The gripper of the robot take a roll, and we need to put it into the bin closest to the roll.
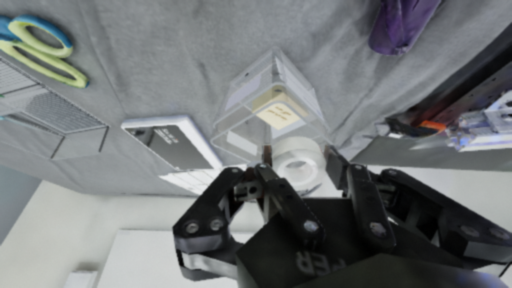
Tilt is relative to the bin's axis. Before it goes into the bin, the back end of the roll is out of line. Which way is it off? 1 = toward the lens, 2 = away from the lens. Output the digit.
1
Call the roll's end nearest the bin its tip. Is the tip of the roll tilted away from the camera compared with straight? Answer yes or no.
yes
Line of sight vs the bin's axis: 59 deg
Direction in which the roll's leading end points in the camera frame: [0.01, -0.60, 0.80]
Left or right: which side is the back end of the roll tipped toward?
Right
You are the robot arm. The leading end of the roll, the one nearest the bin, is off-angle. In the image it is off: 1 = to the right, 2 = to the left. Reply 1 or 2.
2
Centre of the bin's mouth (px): (271, 144)
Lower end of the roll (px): (294, 158)
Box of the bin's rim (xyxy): [209, 100, 333, 169]
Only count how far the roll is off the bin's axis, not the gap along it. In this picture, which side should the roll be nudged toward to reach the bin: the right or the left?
It should be nudged toward the left.
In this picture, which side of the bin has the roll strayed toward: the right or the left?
It has strayed toward the right.
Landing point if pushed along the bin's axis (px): (293, 142)
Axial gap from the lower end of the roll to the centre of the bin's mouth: 0.0189 m
